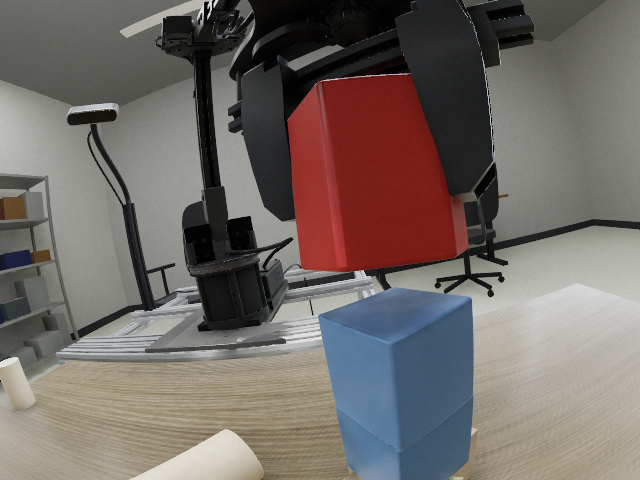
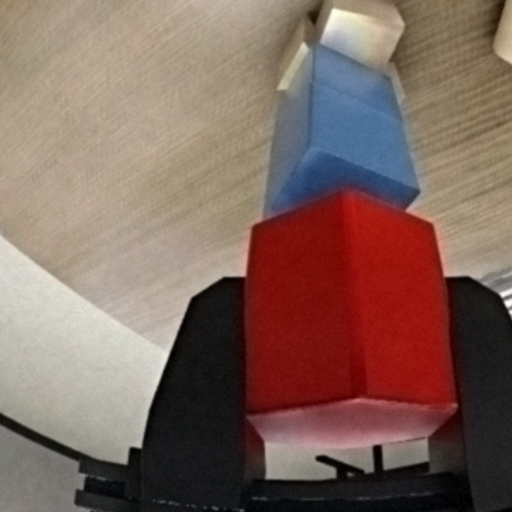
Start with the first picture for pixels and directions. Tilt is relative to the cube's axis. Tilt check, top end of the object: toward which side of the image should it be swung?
Left

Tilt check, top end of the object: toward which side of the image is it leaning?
Right

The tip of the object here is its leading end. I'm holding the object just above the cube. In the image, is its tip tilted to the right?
No

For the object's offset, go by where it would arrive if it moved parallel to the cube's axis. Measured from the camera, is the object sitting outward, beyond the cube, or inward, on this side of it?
Outward

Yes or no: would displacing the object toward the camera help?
Yes

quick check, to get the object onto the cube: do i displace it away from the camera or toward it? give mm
toward the camera, 1.9 mm

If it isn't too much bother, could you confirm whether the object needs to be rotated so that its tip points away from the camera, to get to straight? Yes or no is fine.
Yes

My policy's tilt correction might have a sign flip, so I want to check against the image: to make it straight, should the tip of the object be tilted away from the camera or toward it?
The tip should be tilted away from the camera.

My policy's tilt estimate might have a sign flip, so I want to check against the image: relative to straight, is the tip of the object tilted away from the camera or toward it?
The tip is tilted toward the camera.
